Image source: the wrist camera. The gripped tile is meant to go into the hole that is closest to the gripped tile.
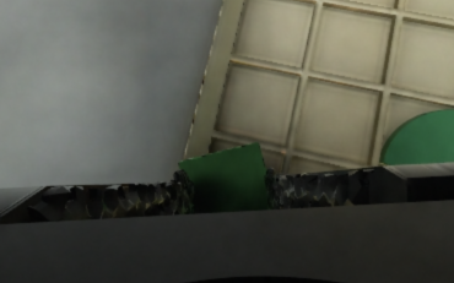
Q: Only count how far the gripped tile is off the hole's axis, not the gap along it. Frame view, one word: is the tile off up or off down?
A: down
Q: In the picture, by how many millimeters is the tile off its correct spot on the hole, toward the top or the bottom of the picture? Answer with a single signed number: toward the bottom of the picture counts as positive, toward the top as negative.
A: +1.3 mm
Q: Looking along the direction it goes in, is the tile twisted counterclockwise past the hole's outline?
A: Yes.
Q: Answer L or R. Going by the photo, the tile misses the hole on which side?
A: L
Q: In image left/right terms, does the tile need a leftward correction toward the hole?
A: No
